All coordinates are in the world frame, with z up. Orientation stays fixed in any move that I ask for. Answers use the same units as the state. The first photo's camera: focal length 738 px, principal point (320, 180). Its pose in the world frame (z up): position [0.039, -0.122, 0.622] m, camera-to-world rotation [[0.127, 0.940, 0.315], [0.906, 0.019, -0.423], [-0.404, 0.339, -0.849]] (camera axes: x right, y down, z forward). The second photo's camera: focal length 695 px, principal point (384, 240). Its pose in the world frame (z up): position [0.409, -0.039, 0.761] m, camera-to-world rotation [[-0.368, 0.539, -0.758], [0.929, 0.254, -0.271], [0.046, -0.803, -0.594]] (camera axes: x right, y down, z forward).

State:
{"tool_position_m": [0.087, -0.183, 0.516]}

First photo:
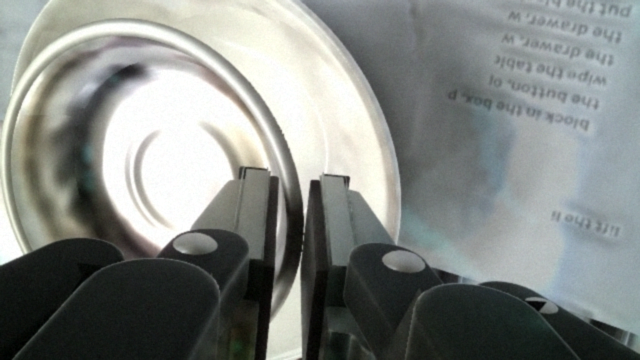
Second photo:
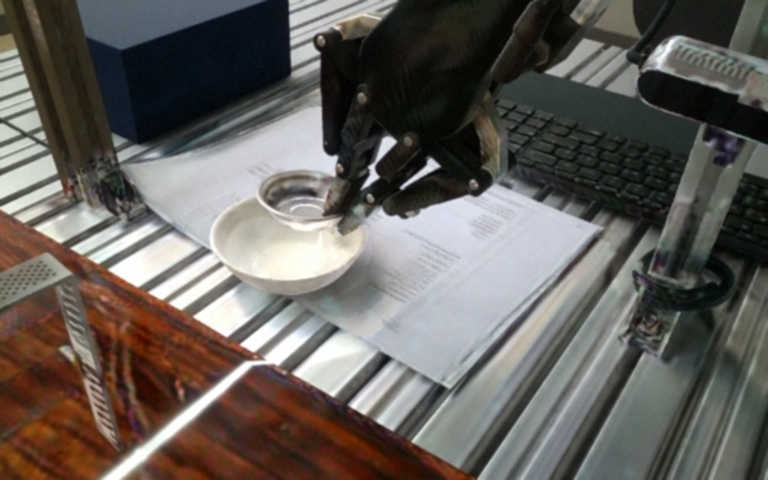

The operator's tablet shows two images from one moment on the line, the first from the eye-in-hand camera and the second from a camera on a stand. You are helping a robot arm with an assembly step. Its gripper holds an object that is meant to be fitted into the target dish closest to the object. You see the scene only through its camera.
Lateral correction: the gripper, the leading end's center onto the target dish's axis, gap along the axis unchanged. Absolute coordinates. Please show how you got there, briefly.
Now at [0.087, -0.183, 0.516]
Move by [0.005, -0.011, 0.000]
x: 0.087 + 0.005 = 0.092
y: -0.183 - 0.011 = -0.194
z: 0.516 + 0.000 = 0.516
So: [0.092, -0.194, 0.516]
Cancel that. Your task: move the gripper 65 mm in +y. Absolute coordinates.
[0.087, -0.118, 0.516]
